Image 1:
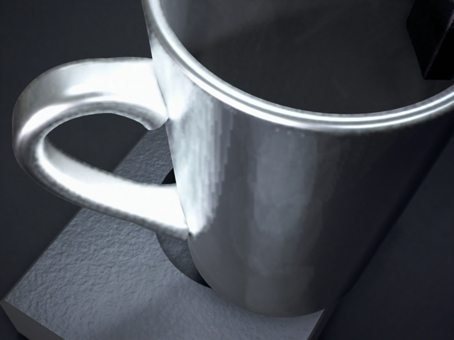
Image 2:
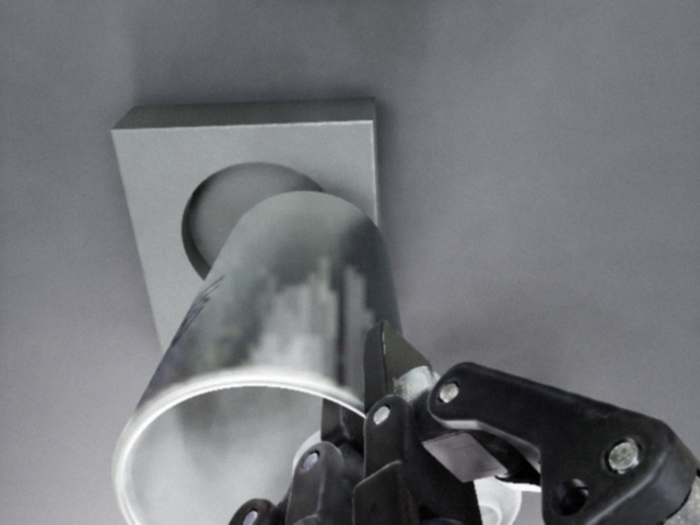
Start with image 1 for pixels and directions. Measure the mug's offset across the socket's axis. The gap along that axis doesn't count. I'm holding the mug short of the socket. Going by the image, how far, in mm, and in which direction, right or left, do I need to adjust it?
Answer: 15.0 mm, left
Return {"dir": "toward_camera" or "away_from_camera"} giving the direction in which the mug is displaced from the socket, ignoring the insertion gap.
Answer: {"dir": "toward_camera"}
